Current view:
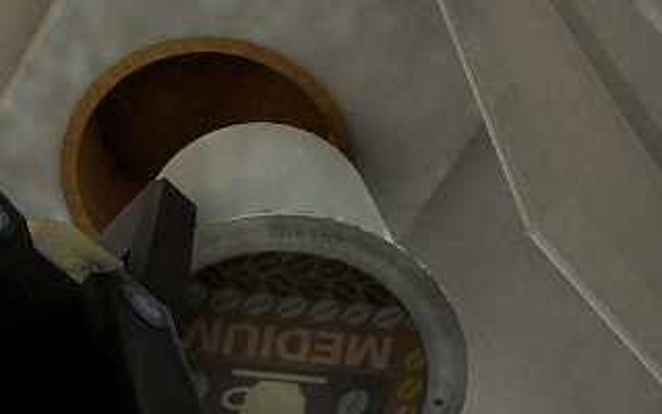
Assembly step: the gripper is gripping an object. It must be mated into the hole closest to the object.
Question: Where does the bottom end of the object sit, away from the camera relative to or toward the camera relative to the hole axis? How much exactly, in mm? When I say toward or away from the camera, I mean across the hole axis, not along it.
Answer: away, 4.1 mm
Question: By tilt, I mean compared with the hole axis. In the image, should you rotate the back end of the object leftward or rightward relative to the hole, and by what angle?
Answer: Leftward, 3°
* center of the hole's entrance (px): (208, 174)
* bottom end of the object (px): (257, 225)
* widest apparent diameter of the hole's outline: 264 px
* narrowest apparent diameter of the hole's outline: 235 px
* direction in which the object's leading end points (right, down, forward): [-0.10, -0.41, 0.91]
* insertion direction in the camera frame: [-0.04, -0.41, 0.91]
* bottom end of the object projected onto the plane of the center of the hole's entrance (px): (258, 199)
